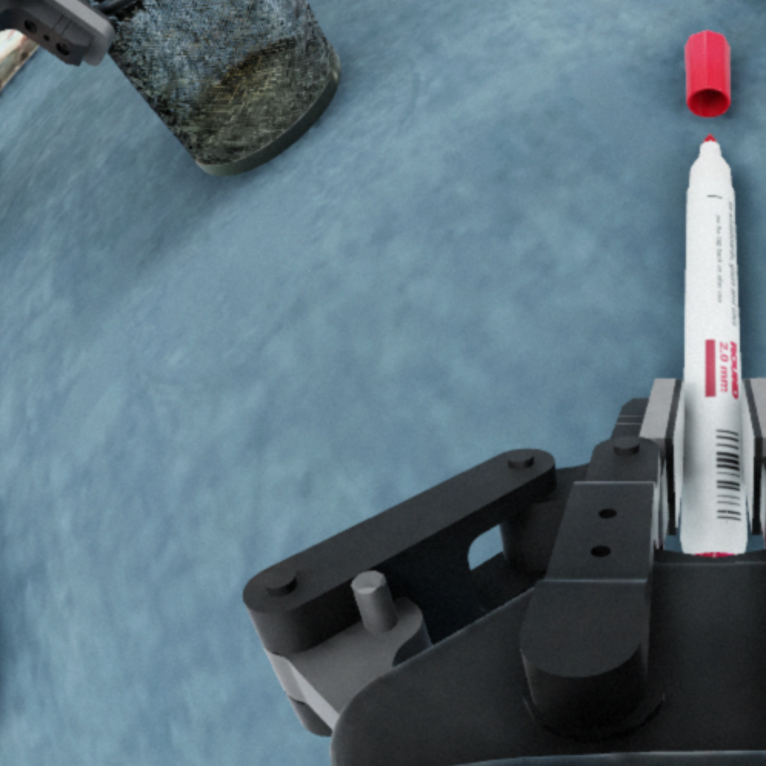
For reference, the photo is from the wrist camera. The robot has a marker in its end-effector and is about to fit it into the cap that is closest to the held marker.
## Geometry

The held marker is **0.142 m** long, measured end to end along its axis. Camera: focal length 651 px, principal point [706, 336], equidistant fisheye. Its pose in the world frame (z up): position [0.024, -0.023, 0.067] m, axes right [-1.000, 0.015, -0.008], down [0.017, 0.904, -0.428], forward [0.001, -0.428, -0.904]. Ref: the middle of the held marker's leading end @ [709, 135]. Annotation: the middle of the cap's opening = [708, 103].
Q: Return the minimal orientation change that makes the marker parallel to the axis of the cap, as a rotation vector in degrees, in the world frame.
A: [-4, 0, 1]
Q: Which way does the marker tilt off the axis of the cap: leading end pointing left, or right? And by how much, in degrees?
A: Right, 1°
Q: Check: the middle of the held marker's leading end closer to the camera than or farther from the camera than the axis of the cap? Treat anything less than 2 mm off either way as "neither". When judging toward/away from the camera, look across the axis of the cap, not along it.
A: neither
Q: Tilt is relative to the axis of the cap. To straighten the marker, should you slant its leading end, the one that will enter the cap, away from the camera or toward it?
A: toward
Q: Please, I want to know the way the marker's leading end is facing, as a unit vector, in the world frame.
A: [-0.01, -1.00, -0.07]
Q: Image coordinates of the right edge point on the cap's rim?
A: [727, 102]
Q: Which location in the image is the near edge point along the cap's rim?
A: [708, 89]
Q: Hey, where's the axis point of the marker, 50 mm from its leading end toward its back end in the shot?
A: [711, 254]
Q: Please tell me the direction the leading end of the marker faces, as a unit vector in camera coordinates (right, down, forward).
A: [0.00, -0.87, 0.49]
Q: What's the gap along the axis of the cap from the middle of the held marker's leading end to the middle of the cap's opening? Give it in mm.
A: 16.1 mm
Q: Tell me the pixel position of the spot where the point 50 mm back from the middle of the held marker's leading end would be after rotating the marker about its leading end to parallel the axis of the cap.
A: [713, 261]
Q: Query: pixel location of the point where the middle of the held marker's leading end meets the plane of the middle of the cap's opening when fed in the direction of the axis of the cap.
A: [709, 102]
